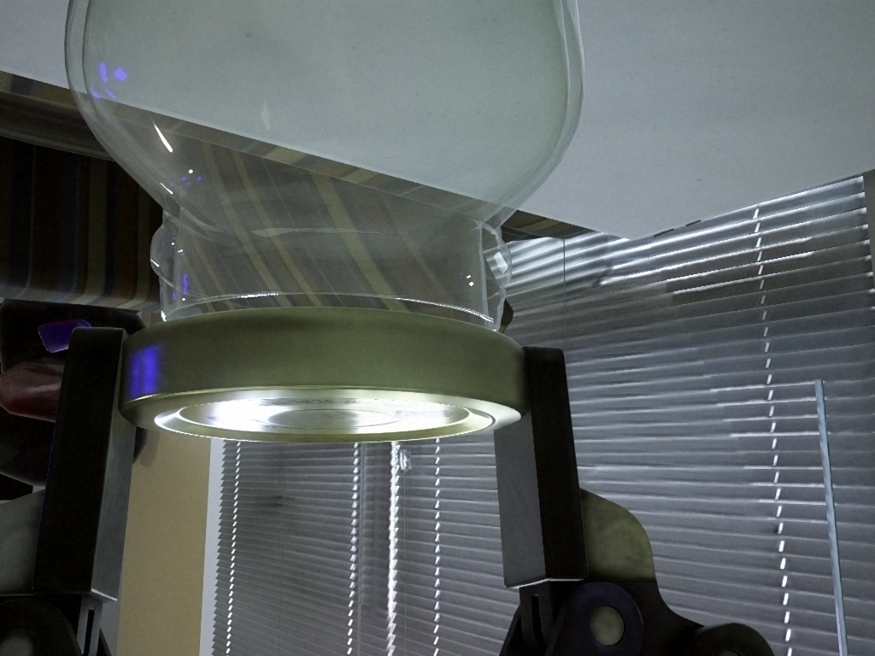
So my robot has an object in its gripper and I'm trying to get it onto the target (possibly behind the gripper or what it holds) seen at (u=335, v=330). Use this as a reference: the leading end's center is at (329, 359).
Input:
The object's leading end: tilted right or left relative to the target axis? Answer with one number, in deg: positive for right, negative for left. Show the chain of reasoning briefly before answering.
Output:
Leading end at (329, 359)
10 mm back along its center line: (328, 418)
If it were straight, that would be at (327, 418)
The difference has a component of 0.6 px right
At about 6.05 px/mm, that's 0.6 / 6.05 = 0.1 mm
Its tail end leans asin(0.1 / 10) = 1° that way, so its leading end points left
So: -1
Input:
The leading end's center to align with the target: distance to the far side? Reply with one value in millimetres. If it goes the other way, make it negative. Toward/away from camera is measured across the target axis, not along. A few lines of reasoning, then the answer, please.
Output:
Leading end at (329, 359), target at (335, 330)
Gap along the axis ≈ 5.1 mm
Pushed straight on, it lands at (330, 330)
Its miss has a component of 0.1 px to the near side
Scale that way ≈ 1.04 px/mm
Offset = 0.1 / 1.04 = 0.1 mm
So: 0.1
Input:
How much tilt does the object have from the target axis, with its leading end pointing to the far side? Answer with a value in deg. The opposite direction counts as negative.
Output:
4
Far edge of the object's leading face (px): (329, 392)
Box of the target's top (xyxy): [160, 292, 500, 354]
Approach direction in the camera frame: [0.00, -0.98, 0.18]
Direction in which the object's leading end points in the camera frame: [-0.02, -0.97, 0.25]
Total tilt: 4°
